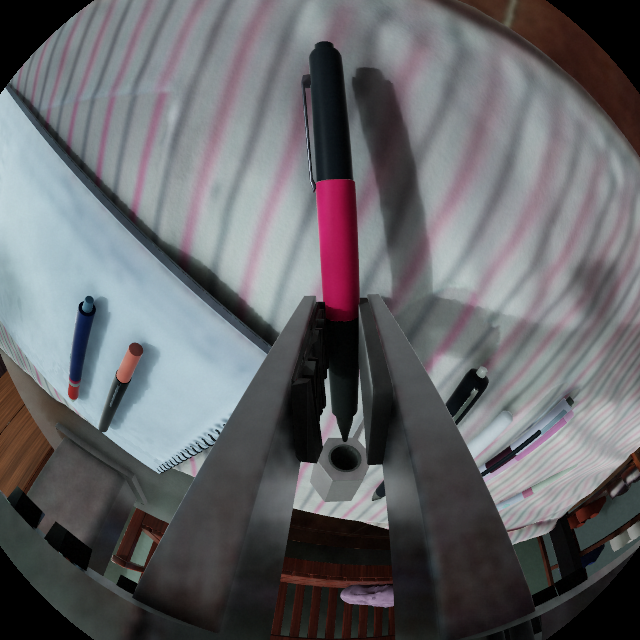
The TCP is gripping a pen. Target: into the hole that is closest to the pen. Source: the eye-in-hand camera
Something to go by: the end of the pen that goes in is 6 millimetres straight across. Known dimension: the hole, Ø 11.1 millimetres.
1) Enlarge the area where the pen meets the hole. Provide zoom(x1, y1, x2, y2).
zoom(300, 370, 420, 490)
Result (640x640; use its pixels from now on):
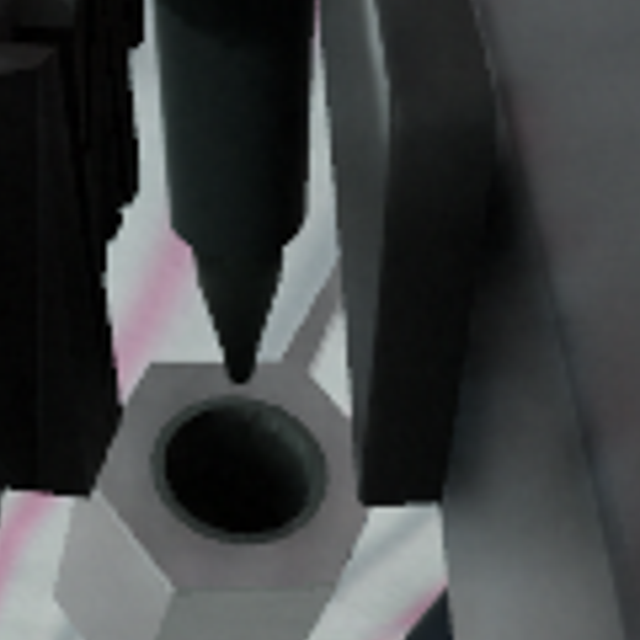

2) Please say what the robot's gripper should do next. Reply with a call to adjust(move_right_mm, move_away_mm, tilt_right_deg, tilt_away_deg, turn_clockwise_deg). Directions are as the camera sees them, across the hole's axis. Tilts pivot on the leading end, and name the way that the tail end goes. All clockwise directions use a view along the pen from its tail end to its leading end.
adjust(2.3, -6.8, 13, -5, 0)
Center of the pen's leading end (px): (240, 374)
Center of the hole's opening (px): (240, 468)
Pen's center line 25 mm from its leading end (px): (235, 111)
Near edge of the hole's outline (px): (218, 530)
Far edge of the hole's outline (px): (260, 410)
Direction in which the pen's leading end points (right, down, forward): [0.06, 0.93, 0.36]
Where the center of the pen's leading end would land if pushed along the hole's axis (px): (235, 389)
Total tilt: 14°
